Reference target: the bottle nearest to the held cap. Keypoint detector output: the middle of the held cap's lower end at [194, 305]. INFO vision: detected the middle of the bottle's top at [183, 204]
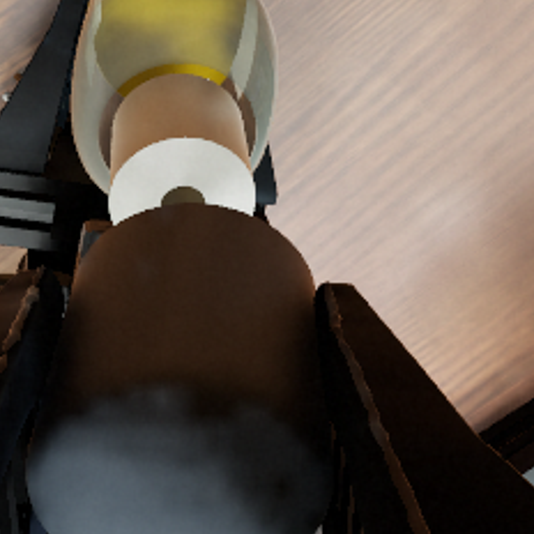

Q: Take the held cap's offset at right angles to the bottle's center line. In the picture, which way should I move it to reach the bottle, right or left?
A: left
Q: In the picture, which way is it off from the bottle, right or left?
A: right
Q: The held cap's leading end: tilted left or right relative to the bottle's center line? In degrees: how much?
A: Right, 6 deg
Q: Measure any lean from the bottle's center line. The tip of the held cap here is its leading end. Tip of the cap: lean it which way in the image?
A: Left
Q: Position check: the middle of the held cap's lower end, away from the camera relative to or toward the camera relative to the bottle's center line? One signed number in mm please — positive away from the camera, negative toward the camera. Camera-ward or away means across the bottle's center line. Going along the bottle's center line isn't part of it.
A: -9.1
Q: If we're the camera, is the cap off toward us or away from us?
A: toward us
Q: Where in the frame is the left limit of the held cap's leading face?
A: [72, 308]
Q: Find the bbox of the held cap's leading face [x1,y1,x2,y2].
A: [72, 202, 317, 398]
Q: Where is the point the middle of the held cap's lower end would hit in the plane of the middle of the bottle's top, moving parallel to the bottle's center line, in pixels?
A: [184, 160]
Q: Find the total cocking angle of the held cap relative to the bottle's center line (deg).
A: 6 deg
